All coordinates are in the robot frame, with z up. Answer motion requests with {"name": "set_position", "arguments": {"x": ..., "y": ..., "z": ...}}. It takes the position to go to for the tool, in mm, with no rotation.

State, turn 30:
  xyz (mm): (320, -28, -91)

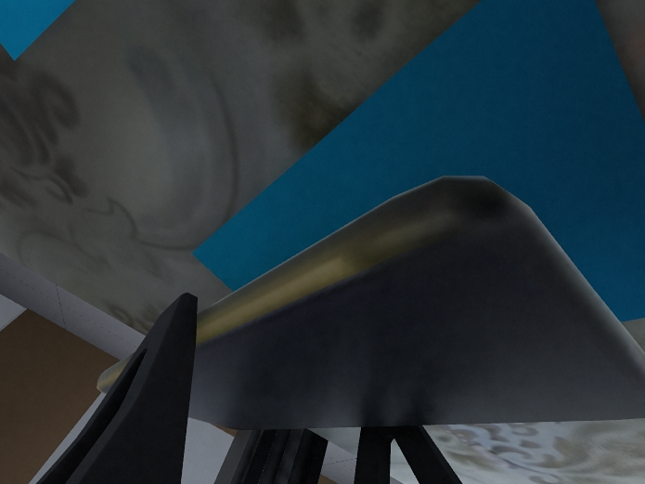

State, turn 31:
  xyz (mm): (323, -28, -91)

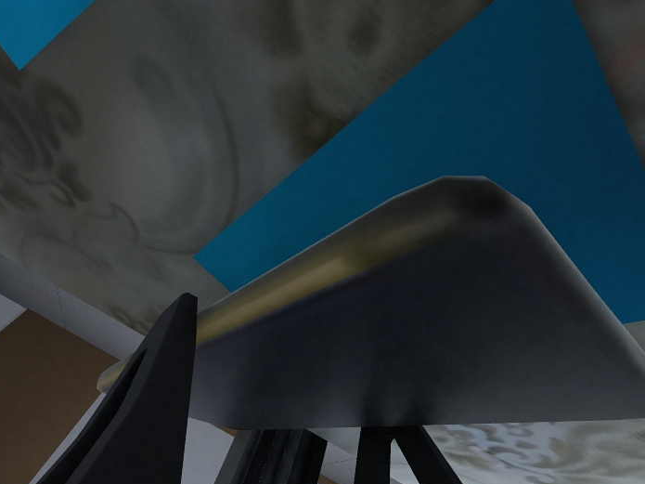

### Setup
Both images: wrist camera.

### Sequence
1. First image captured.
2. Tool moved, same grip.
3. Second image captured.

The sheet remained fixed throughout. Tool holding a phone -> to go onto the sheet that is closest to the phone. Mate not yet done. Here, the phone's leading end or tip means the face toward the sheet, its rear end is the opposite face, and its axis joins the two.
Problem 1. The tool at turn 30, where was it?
(320, -28, -91)
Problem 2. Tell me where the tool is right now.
(323, -28, -91)
